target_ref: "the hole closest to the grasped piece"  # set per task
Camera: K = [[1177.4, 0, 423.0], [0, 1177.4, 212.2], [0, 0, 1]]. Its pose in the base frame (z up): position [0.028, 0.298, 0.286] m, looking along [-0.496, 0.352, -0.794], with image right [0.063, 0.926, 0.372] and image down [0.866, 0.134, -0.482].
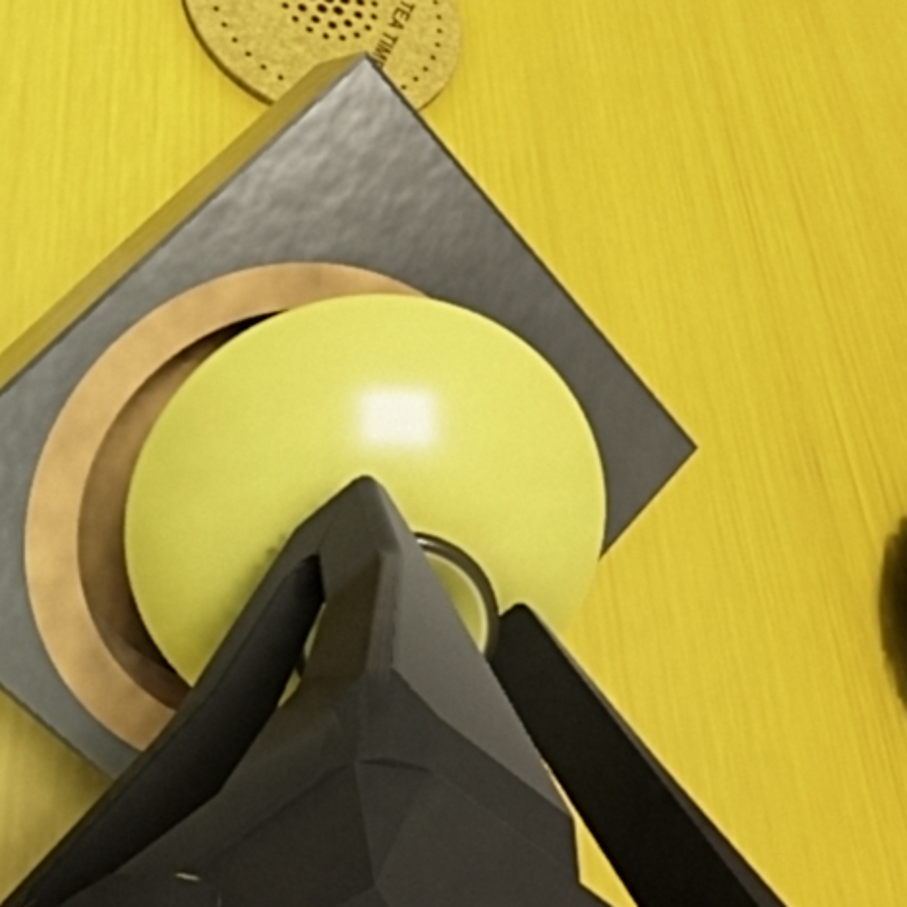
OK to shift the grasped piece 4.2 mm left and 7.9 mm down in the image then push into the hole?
No. Swing the grasped piece's rear end 12° right and 8° up in the image, pivoting on its leading end. Then make that move, and guide it straight in.
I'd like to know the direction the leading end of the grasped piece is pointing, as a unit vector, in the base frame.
[-0.65, 0.18, -0.73]
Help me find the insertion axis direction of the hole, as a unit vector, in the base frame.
[-0.53, 0.00, -0.85]
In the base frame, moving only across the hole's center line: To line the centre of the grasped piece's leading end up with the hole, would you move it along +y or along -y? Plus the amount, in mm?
-y, 3.0 mm
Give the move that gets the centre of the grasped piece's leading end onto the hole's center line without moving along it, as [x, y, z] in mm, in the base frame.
[7.2, -3.0, -4.5]
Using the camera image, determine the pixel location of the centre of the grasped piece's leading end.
[370, 524]
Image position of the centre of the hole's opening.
[298, 521]
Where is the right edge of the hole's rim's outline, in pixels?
[494, 499]
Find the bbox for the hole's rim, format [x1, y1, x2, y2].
[77, 309, 493, 731]
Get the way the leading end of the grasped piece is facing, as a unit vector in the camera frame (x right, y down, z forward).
[-0.15, -0.19, 0.97]
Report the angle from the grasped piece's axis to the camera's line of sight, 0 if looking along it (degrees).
26°
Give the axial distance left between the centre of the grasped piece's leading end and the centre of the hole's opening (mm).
29.7 mm
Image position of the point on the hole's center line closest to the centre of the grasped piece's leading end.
[345, 576]
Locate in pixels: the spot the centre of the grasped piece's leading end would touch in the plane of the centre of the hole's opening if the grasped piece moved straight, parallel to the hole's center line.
[321, 476]
